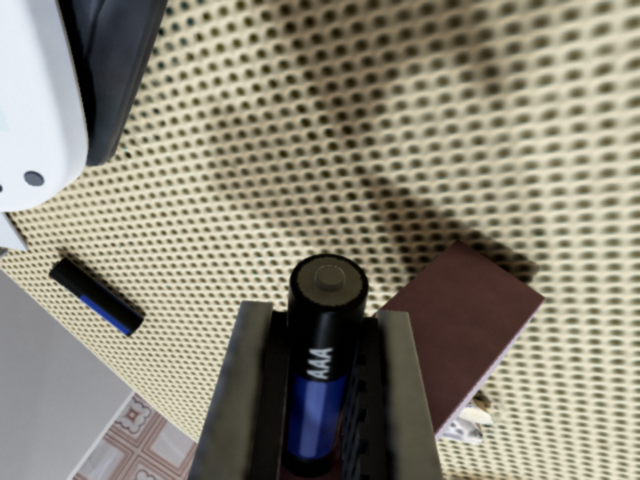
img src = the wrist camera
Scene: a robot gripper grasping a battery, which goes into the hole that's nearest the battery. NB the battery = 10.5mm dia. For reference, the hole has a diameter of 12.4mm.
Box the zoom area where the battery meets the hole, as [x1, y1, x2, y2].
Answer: [180, 230, 430, 480]
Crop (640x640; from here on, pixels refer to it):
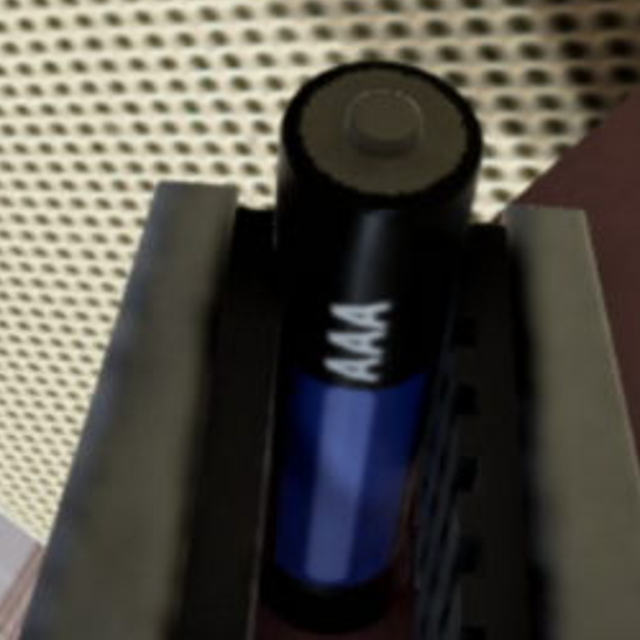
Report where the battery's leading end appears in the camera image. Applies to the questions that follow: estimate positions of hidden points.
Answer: [329, 529]
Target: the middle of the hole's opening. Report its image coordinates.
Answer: [328, 548]
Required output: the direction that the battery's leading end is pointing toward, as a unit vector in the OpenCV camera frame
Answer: [-0.08, 0.72, 0.69]
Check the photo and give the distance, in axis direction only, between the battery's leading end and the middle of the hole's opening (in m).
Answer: 0.0029 m
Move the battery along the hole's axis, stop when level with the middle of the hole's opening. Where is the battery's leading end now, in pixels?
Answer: [324, 546]
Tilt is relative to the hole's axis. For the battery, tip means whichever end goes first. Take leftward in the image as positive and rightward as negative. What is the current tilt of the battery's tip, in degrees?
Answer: -4.1°
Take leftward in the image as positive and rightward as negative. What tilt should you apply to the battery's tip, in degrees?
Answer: 4.1°
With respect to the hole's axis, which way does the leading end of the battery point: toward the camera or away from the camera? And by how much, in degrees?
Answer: toward, 1.4 degrees
